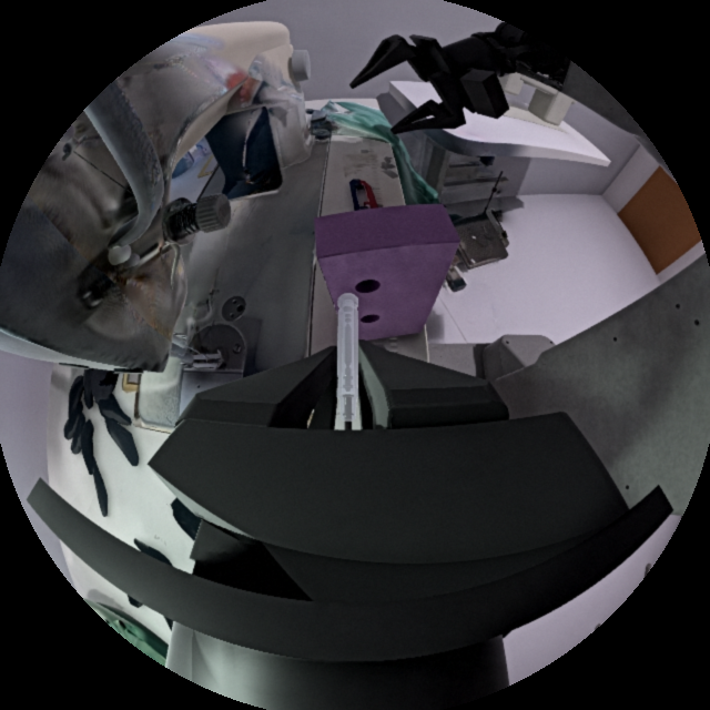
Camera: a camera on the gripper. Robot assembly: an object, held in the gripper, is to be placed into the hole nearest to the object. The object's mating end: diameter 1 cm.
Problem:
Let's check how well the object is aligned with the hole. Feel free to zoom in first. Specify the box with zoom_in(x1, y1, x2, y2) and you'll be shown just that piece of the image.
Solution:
zoom_in(290, 240, 410, 360)
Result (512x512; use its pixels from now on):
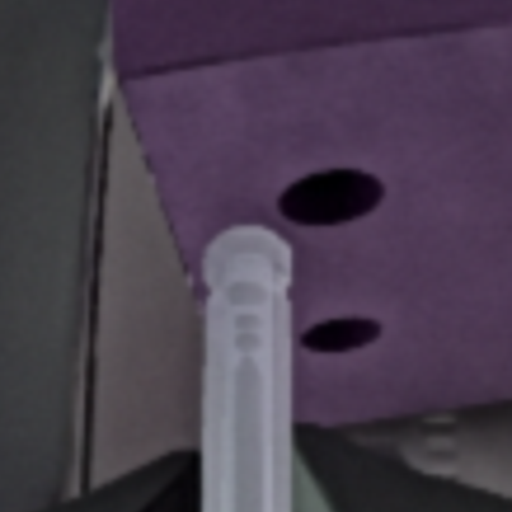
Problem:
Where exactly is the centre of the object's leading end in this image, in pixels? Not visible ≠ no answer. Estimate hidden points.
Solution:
[248, 241]
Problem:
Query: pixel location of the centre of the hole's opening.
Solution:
[331, 198]
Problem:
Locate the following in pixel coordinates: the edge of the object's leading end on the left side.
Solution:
[208, 244]
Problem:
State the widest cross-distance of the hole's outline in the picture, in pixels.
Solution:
107
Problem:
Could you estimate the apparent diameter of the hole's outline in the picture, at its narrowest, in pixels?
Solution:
54
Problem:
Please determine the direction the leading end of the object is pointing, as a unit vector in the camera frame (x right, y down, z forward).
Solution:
[-0.01, -0.95, 0.30]
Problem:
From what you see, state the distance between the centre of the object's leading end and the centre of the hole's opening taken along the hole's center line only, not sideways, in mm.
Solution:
1.7
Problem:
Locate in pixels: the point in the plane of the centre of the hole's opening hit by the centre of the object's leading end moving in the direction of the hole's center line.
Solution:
[246, 229]
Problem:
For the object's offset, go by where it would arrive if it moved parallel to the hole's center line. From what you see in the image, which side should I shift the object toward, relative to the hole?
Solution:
The right
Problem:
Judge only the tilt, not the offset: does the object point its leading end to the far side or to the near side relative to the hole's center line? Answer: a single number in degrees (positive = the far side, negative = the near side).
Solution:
2
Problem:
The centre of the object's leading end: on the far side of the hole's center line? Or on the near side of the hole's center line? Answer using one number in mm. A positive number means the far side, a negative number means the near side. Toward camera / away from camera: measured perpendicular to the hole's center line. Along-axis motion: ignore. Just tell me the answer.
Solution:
4.0
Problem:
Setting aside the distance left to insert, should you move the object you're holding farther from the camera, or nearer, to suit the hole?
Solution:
Nearer
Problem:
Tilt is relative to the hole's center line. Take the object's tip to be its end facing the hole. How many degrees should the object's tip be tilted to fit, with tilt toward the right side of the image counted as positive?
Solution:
-7°
